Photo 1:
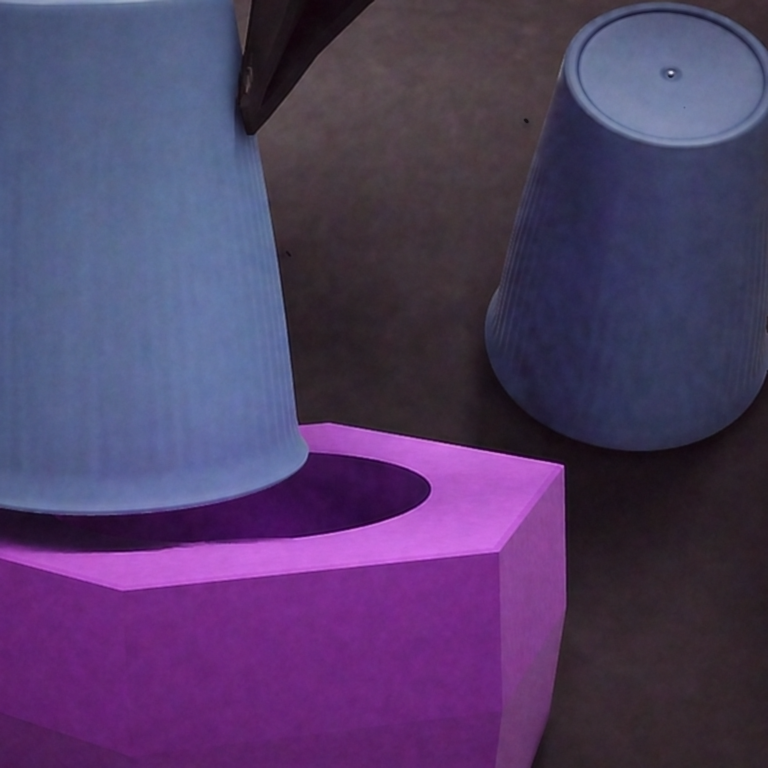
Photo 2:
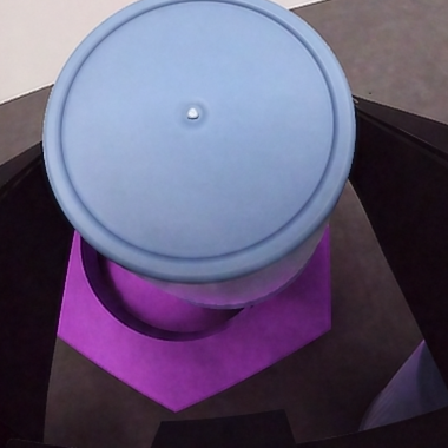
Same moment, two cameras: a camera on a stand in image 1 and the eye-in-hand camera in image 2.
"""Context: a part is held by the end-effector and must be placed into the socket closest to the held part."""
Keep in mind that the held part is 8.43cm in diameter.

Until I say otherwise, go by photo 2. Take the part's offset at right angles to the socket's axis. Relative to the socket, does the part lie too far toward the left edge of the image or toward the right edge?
It lies too far toward the right edge.
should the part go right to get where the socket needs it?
no
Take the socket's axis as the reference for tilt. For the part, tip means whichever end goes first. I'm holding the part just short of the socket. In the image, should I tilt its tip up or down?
Up
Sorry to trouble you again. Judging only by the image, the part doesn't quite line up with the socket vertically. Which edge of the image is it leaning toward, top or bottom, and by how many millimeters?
Top, 15 mm
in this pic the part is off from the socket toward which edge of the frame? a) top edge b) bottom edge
a
